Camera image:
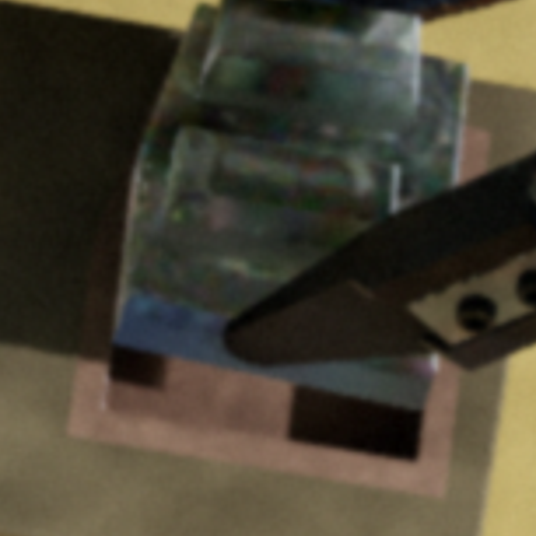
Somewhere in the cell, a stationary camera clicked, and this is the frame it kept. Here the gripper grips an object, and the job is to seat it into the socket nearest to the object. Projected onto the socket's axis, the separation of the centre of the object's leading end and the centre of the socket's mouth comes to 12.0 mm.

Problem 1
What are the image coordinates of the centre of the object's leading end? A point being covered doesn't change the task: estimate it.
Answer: (287, 225)
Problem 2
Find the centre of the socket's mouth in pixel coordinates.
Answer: (281, 278)
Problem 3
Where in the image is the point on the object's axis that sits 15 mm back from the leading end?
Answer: (307, 158)
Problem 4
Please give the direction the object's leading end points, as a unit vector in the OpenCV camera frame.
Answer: [-0.26, 0.57, 0.78]
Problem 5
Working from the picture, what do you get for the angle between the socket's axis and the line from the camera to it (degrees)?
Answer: 38°
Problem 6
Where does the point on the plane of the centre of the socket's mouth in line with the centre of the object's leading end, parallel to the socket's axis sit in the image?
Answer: (279, 279)
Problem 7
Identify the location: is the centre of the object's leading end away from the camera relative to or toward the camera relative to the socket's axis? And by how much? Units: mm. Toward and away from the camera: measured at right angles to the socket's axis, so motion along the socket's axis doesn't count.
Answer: 0 mm
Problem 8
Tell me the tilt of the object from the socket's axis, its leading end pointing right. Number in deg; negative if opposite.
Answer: -6
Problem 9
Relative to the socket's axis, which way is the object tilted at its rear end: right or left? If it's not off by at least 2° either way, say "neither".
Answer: Right
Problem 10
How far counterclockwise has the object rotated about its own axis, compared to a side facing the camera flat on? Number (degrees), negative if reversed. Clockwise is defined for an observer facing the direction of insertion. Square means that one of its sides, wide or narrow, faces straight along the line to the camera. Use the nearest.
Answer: +6
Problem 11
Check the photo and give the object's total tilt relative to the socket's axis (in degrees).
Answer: 6°
